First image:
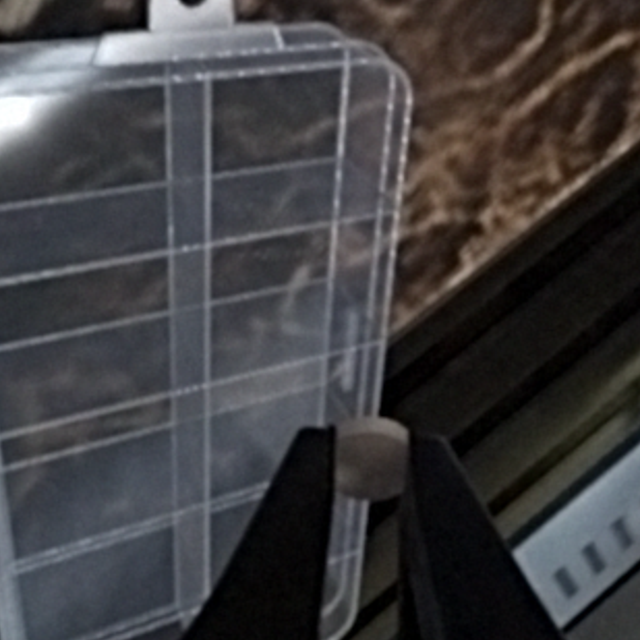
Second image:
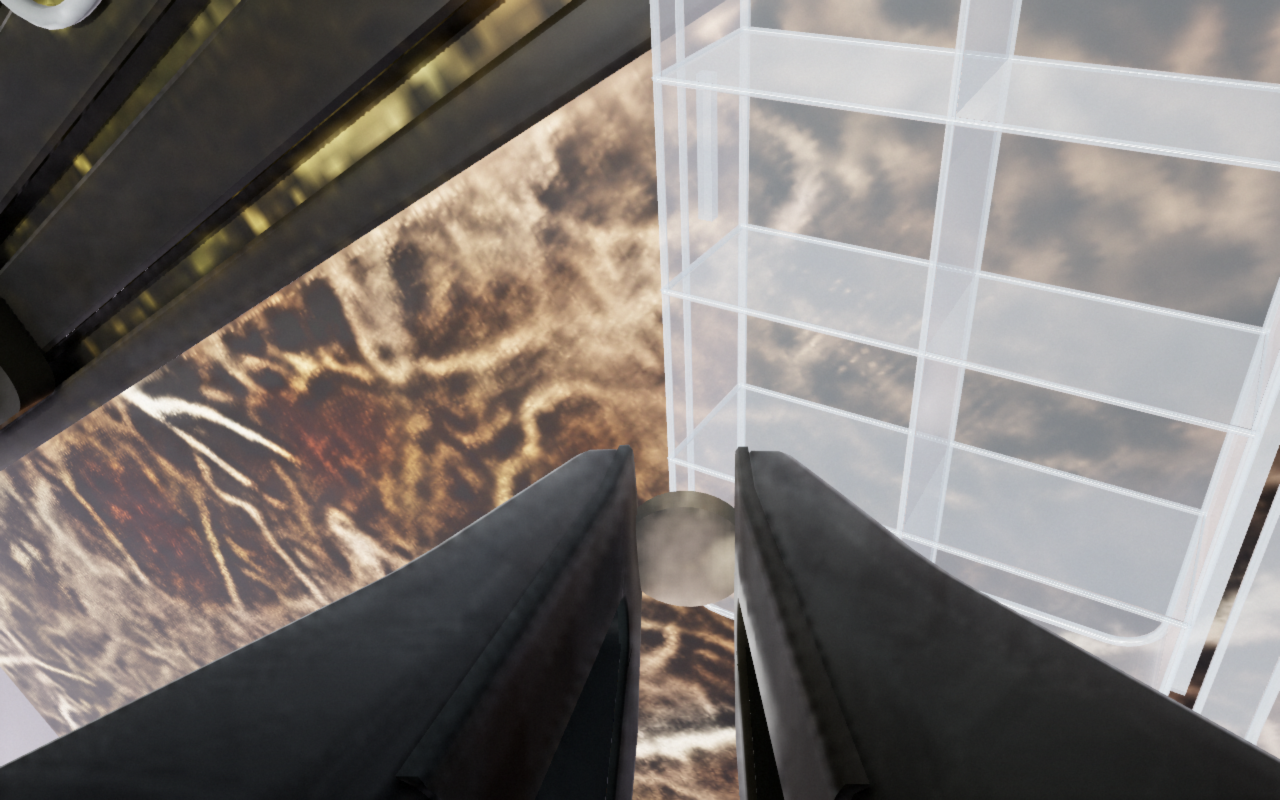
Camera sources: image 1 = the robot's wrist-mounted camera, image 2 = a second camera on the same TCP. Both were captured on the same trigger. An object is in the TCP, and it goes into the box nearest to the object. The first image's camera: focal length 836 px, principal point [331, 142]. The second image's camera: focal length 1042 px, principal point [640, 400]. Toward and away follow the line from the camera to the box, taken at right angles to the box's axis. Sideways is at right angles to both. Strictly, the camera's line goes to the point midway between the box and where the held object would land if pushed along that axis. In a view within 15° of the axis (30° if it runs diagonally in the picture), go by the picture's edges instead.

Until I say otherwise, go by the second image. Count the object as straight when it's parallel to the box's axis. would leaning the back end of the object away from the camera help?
yes

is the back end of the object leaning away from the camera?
no

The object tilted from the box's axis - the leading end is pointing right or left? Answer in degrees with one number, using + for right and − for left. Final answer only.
-20

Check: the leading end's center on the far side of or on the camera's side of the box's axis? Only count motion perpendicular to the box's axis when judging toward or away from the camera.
Far side

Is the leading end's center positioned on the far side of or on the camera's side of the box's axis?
Far side

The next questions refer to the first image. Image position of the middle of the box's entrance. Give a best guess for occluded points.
[296, 420]

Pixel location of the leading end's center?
[368, 444]

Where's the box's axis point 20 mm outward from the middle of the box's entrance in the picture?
[349, 512]

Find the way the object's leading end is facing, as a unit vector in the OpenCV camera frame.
[0.02, -0.46, 0.89]

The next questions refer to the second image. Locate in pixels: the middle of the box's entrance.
[788, 217]

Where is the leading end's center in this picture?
[687, 533]

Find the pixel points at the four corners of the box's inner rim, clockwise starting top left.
[659, 83], [946, 124], [918, 350], [666, 289]

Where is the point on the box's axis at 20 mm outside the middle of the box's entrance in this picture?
[697, 301]

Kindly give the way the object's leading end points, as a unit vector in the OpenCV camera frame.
[0.08, -0.53, 0.84]

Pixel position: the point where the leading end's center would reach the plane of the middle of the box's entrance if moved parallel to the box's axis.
[803, 390]

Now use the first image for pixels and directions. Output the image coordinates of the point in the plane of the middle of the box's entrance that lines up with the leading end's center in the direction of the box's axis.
[286, 321]

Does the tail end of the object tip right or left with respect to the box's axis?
Left

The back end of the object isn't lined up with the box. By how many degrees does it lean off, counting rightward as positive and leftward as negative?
-24°
